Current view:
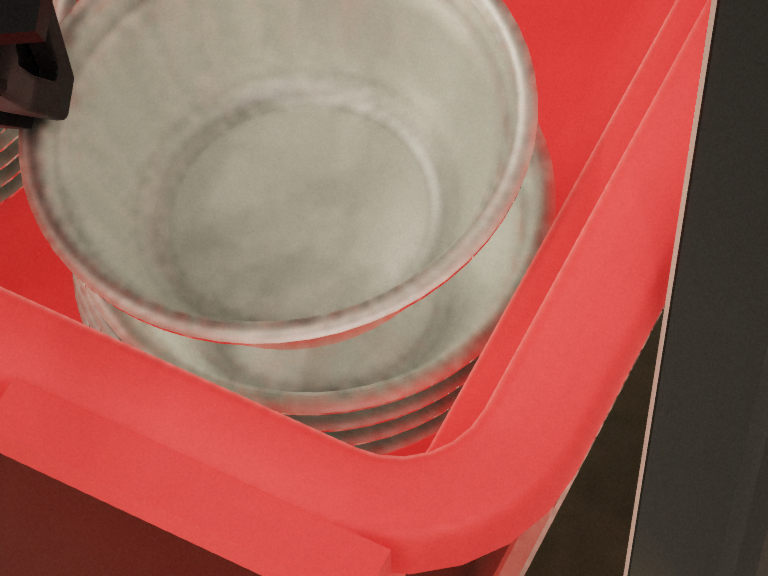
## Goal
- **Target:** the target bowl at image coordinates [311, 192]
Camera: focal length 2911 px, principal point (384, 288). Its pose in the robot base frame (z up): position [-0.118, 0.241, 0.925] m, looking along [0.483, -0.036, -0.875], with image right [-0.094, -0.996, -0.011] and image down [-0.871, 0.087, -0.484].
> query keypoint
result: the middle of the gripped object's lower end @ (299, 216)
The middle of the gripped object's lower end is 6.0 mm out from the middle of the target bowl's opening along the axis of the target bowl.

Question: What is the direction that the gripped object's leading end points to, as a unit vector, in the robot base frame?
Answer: [-0.04, -0.08, -1.00]

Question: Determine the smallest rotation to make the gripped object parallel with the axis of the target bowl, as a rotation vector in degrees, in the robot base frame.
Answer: [5, -2, 0]

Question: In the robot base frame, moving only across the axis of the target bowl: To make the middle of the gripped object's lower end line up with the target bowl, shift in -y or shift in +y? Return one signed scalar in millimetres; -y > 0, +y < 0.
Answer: 4.4

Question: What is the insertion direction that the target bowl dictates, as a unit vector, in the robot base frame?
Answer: [0.00, 0.00, -1.00]

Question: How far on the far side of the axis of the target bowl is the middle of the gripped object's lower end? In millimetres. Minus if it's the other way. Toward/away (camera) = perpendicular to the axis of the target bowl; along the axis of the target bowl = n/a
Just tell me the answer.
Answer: -11.5

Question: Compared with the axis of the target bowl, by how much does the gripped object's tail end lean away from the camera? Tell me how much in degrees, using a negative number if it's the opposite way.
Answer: 2

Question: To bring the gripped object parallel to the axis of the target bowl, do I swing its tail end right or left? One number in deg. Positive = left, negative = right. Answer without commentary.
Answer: -5

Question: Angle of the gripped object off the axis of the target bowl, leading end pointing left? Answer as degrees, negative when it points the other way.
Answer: -5
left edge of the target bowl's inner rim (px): (86, 207)
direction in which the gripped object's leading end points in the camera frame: [0.09, 0.51, 0.86]
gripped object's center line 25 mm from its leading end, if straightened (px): (296, 173)
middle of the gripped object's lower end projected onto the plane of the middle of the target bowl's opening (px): (300, 226)
